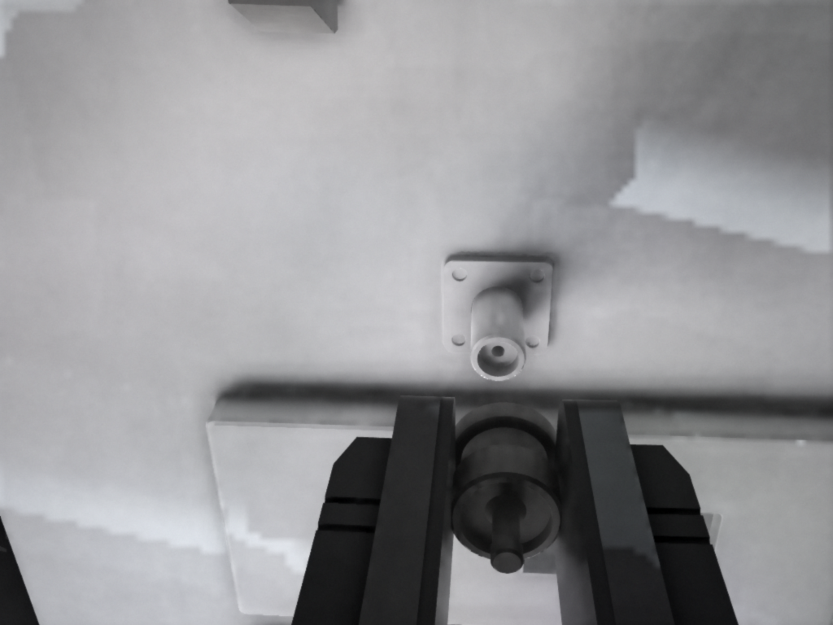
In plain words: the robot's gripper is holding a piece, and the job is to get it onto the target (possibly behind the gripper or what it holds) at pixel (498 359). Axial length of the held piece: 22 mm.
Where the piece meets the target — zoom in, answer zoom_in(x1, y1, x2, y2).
zoom_in(330, 245, 710, 625)
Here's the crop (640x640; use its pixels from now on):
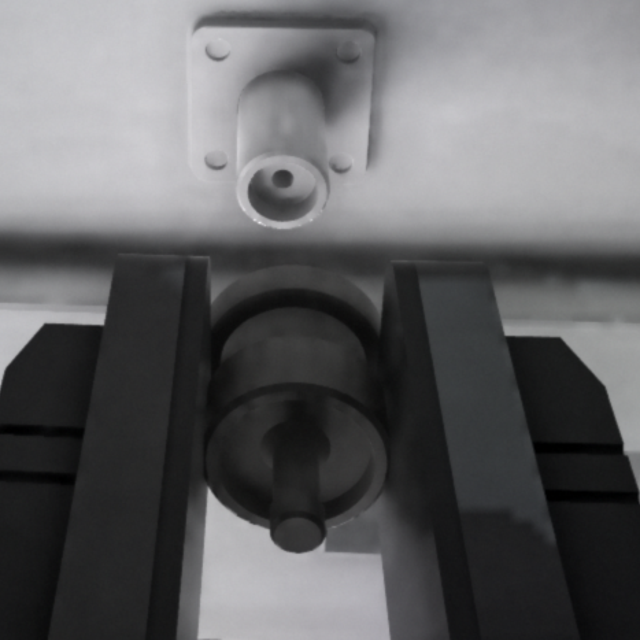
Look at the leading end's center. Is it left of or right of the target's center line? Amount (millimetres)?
right, 0.5 mm
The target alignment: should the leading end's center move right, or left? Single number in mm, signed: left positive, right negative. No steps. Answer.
+0.5
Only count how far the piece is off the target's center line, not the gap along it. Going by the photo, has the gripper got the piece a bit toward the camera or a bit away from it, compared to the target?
A bit away from the camera, 4.3 mm.
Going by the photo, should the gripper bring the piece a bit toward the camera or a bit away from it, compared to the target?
A bit toward the camera, 4.3 mm.
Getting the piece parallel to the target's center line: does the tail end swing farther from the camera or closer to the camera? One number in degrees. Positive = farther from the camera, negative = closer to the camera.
+4
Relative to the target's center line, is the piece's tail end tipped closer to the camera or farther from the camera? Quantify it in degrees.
closer, 4°
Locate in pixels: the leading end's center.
(292, 339)
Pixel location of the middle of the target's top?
(282, 192)
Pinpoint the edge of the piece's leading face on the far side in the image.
(294, 413)
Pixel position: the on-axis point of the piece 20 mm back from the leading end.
(297, 513)
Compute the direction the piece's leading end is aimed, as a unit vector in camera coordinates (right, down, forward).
[0.08, -0.44, 0.89]
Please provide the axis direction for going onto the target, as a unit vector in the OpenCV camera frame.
[0.07, -0.50, 0.86]
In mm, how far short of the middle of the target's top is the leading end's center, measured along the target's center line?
15.0 mm
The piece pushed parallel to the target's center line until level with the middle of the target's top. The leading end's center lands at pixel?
(289, 232)
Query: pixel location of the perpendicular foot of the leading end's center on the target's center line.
(285, 296)
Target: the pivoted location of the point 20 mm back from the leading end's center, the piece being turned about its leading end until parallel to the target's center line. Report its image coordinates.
(298, 527)
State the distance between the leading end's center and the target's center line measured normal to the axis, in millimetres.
4.3 mm
